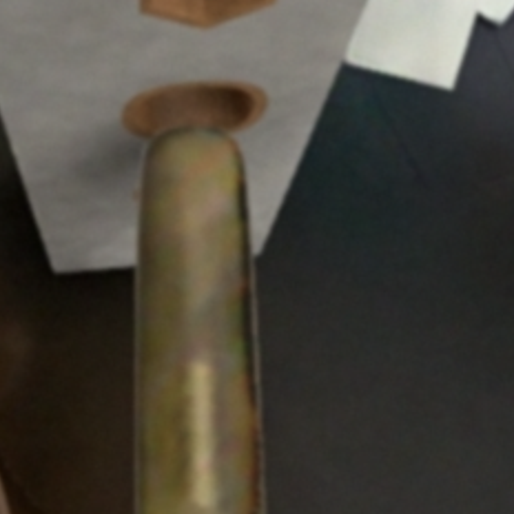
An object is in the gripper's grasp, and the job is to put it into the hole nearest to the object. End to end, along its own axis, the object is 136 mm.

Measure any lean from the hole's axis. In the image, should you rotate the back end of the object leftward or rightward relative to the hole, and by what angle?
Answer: Rightward, 5°
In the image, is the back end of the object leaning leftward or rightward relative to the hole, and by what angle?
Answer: Leftward, 5°
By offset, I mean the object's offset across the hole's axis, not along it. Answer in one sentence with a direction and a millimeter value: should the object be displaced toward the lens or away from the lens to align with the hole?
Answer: It should be displaced 1.7 mm away from the lens.
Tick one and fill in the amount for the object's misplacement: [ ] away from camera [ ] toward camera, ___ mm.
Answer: Toward camera, 1.7 mm
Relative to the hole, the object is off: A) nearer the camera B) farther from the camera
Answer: A
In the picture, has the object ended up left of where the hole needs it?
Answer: Yes
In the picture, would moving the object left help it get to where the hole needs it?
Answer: No
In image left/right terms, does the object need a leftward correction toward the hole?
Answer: No
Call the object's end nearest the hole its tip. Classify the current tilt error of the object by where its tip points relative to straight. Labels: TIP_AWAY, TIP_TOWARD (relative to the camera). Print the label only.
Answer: TIP_AWAY
